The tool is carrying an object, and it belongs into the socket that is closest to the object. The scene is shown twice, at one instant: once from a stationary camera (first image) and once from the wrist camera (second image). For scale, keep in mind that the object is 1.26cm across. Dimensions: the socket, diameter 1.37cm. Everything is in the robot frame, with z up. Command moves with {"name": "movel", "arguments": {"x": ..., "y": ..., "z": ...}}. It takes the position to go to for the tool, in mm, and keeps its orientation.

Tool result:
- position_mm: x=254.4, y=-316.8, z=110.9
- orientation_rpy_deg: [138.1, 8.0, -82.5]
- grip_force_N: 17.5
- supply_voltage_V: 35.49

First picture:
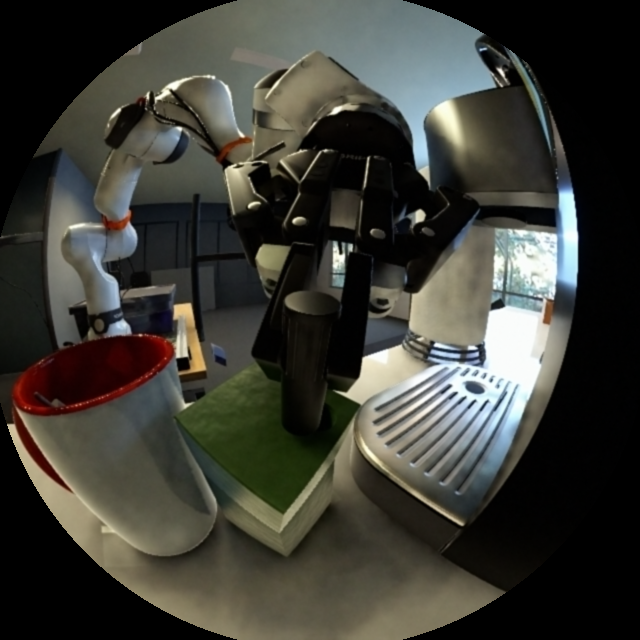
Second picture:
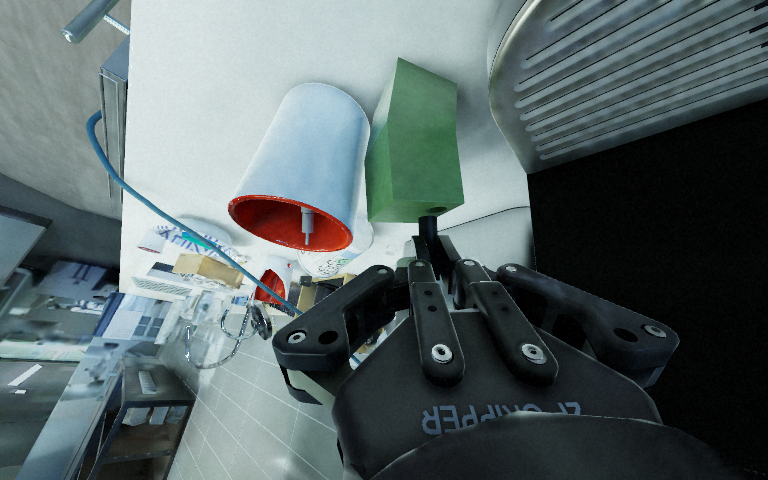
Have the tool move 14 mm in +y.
{"name": "movel", "arguments": {"x": 254.4, "y": -302.8, "z": 110.9}}
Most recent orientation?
[138.1, 8.0, -82.5]
